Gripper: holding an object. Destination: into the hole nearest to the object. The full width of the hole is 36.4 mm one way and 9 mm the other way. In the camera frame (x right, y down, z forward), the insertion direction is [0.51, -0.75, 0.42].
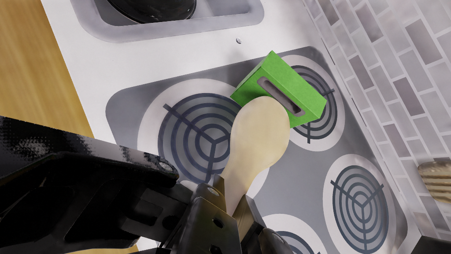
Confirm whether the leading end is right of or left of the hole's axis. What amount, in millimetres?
Left, 0.5 mm
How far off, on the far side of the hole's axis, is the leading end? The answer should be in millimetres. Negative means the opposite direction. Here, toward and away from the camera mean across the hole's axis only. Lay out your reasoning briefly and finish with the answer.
Leading end at [277, 102], hole at [281, 97]
Gap along the axis ≈ 0.6 mm
Pushed straight in, it lands at [277, 102]
Its miss has a component of 5.7 px farther from the camera
Scale that way ≈ 0.86 px/mm
Offset = 5.7 / 0.86 = 6.6 mm
Answer: 6.6
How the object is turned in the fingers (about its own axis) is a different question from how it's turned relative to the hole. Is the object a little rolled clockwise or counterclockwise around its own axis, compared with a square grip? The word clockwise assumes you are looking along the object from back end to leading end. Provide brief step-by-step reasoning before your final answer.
Across its leading end, its midline runs from [269, 96] to [284, 109]
Square in the fingers, that would run from [268, 97] to [286, 108]
So it's rolled about 12° clockwise
Answer: Clockwise
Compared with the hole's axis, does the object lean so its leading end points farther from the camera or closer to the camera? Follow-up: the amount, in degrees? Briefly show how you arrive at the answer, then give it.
If it were straight, the object would be seen about 51° from end-on
It's seen about 52° from end-on
Its back end leans 52 - 51 = 1° farther from the camera, so its leading end points closer to the camera
Answer: Closer, 1°
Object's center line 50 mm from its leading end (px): [248, 155]
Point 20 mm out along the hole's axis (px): [270, 117]
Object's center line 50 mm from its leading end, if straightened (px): [248, 154]
